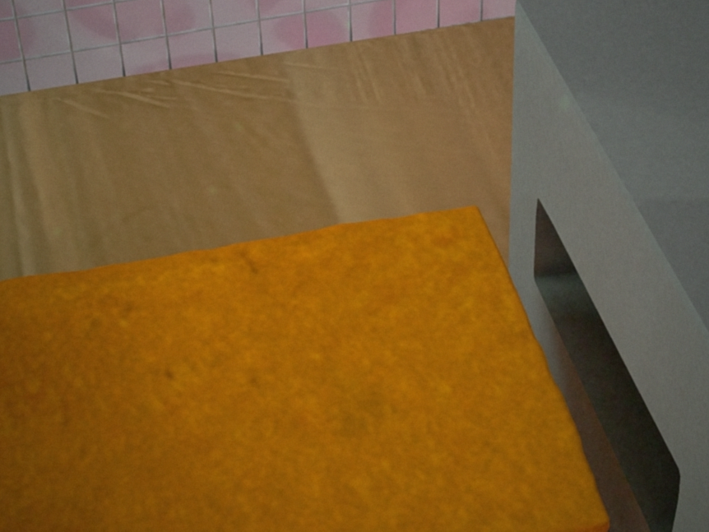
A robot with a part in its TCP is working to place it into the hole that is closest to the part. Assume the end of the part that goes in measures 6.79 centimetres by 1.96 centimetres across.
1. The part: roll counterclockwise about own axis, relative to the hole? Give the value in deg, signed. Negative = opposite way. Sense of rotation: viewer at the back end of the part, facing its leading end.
-12
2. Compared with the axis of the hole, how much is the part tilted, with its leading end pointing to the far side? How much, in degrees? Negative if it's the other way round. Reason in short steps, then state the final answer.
If it were straight, the part would be seen about 76° from end-on
It's seen about 72° from end-on
Its back end leans 76 - 72 = 4° to the near side, so its leading end points to the far side
Answer: 4
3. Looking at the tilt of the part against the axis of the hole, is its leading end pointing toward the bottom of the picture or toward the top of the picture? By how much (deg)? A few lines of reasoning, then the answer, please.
Leading end at (541, 377)
50 mm back along its center line: (258, 431)
If it were straight, that would be at (257, 435)
The difference has a component of 3.5 px toward the top of the picture
At about 6.03 px/mm, that's 3.5 / 6.03 = 0.6 mm
Its back end leans asin(0.6 / 50) = 1° that way, so its leading end points toward the bottom of the picture
Answer: down, 1°
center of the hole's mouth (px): (598, 367)
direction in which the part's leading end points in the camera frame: [0.96, -0.16, 0.24]
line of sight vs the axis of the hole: 74°
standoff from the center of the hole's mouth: 10.4 mm
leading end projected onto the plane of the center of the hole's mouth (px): (598, 366)
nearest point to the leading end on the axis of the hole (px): (541, 379)
